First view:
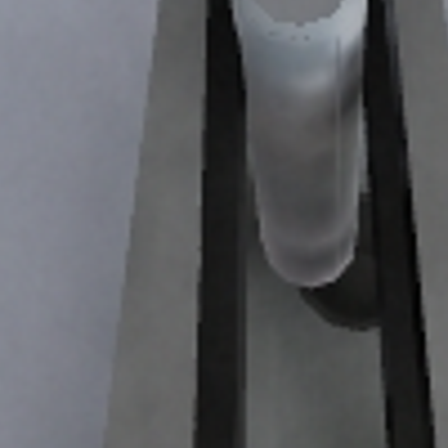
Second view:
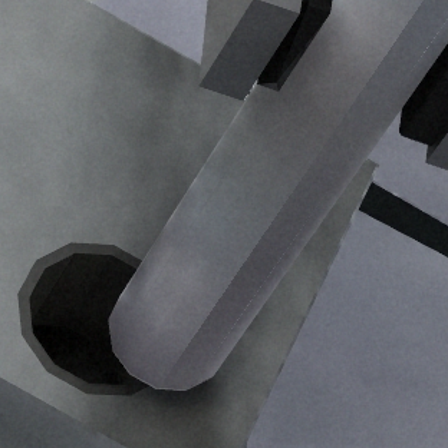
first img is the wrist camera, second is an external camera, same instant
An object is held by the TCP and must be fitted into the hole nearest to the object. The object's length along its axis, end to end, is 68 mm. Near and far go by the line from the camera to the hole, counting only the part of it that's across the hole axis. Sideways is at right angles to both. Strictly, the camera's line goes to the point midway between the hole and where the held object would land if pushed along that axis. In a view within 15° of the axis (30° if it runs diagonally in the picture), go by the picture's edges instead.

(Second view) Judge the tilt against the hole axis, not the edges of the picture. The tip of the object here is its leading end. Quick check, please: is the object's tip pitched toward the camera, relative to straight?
Yes

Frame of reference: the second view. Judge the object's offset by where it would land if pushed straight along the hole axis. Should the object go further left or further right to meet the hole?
left

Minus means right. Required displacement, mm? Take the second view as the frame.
6.3 mm

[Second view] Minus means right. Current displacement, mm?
-6.3 mm
